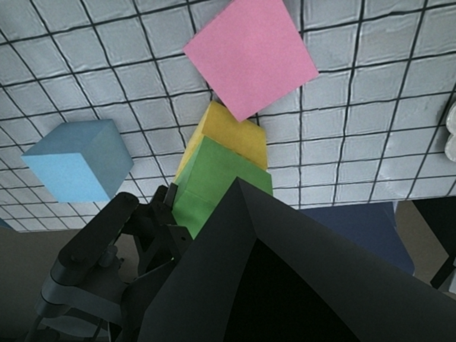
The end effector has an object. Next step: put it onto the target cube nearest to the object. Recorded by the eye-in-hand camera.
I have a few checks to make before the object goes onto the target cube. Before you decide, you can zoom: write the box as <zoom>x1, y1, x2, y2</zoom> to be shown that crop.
<zoom>130, 80, 330, 280</zoom>
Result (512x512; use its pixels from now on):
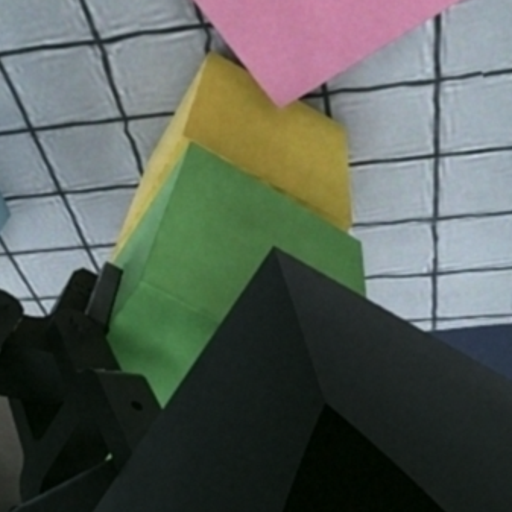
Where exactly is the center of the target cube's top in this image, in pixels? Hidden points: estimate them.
[225, 245]
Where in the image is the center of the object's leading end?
[227, 258]
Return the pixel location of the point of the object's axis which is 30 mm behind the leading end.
[216, 314]
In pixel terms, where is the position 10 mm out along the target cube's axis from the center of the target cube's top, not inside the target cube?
[221, 263]
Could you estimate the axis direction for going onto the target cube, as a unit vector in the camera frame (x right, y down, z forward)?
[0.09, -0.64, 0.76]
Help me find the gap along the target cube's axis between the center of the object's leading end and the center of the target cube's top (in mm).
11.4 mm
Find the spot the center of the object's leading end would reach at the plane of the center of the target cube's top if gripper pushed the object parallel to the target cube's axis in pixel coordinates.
[230, 238]
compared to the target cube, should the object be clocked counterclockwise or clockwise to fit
counterclockwise
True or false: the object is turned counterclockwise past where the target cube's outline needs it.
False
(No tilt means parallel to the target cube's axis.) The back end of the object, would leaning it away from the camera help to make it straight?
Yes
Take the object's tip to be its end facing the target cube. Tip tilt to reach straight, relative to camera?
5° toward the camera.
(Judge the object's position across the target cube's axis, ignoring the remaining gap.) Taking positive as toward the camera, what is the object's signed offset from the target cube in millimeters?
+4.3 mm
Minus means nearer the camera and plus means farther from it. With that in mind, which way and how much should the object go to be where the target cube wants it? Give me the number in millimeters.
+4.3 mm
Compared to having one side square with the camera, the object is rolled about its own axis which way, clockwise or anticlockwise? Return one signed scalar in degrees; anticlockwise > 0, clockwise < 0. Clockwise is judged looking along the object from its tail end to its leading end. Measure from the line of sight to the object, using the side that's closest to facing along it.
-22
